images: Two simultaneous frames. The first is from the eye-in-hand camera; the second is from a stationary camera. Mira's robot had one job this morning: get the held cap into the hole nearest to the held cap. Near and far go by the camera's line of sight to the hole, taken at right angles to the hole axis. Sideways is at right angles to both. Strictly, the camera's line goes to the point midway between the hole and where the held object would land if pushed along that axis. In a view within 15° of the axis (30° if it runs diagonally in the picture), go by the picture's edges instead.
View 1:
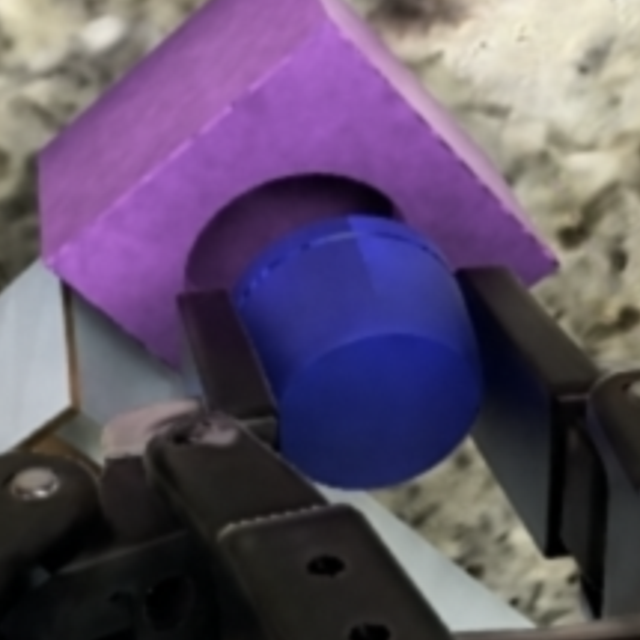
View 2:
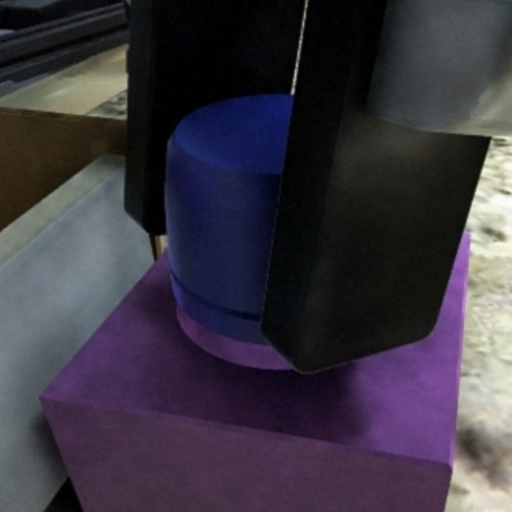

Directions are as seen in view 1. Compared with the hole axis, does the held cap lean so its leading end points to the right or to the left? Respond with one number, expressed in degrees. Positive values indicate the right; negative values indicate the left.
0

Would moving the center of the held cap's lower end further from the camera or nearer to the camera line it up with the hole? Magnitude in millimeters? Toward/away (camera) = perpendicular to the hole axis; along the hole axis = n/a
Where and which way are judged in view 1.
nearer, 3 mm

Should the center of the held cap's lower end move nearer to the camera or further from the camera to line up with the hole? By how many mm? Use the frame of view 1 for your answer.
nearer, 3 mm

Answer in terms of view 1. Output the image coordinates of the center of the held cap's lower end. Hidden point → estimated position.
[337, 310]

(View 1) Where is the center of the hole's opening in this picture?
[299, 274]

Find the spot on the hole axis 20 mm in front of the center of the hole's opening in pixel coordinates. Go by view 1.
[331, 363]

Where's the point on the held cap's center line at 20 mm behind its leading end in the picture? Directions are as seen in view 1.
[374, 406]

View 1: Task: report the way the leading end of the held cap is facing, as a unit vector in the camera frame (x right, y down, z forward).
[-0.08, -0.53, 0.84]

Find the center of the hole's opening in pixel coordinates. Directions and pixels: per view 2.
[287, 295]

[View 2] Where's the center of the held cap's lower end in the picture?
[290, 277]

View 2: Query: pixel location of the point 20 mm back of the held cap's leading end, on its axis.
[285, 141]

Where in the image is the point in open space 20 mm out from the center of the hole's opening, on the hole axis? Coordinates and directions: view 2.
[283, 174]

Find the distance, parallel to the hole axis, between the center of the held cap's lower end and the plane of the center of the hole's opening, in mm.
6 mm

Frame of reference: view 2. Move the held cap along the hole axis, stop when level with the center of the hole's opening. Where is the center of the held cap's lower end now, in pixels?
[292, 313]

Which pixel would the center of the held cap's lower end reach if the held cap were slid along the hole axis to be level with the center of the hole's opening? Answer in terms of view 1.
[327, 283]
